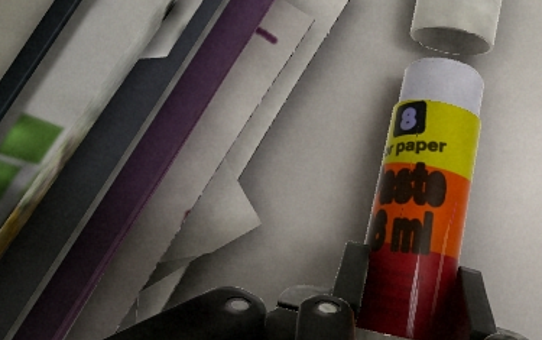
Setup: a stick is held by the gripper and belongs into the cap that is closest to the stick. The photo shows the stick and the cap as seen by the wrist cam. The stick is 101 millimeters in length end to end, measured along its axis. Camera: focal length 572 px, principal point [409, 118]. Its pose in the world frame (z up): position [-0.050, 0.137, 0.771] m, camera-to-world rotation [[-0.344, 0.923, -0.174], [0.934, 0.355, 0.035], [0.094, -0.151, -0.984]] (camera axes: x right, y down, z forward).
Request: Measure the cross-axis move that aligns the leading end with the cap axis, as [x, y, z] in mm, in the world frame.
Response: [0.0, 0.2, -2.4]

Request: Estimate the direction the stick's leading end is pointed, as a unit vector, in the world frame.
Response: [-0.98, -0.14, -0.15]

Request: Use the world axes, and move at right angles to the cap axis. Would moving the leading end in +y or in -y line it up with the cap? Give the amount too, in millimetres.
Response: 0 mm

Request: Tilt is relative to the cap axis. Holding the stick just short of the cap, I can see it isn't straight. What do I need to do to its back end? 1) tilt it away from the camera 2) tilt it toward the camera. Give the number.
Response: 1

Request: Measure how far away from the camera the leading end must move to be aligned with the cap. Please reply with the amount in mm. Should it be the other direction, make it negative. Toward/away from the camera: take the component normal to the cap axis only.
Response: 2
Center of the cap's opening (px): [451, 41]
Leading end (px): [445, 72]
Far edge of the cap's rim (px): [449, 53]
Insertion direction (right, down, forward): [0.19, -0.97, 0.17]
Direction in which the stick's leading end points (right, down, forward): [0.19, -0.93, 0.31]

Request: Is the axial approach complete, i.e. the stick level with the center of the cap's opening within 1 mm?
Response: No
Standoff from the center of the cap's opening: 12 mm
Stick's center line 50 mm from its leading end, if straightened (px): [417, 220]
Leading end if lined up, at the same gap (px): [444, 74]
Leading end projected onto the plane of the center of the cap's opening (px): [451, 39]
